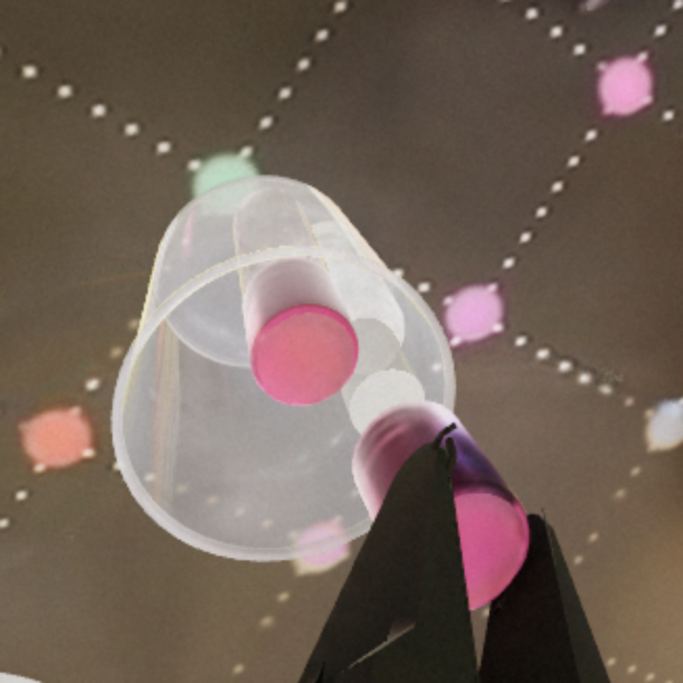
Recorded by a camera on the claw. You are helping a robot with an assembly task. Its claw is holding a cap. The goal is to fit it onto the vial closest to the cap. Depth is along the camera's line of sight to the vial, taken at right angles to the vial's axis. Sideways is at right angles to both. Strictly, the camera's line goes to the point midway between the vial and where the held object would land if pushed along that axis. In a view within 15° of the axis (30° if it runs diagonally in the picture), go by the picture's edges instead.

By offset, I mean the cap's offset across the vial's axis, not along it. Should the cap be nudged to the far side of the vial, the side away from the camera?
Yes
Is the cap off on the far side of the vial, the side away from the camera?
No
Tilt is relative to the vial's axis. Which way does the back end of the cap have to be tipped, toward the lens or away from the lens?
Away from the lens
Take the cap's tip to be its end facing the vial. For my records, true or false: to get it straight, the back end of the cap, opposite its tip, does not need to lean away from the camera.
False
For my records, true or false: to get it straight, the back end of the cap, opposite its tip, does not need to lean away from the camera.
False
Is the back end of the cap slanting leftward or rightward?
It slants rightward.
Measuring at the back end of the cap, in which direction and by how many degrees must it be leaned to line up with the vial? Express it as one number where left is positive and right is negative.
+4°
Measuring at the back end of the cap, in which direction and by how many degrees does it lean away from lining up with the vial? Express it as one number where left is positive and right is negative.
-4°
